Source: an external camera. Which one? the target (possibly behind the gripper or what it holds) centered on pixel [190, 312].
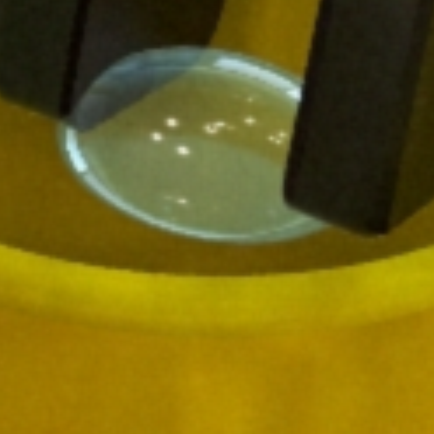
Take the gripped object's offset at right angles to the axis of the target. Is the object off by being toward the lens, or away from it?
Away from the lens, 0.7 mm.
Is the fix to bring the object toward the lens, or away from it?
Toward the lens, 0.7 mm.
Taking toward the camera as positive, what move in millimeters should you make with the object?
0.7 mm
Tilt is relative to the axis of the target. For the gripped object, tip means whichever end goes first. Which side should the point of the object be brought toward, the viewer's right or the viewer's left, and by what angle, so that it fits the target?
The viewer's right, 7°
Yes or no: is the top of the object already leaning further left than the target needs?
no
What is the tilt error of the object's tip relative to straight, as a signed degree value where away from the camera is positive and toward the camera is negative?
-5°
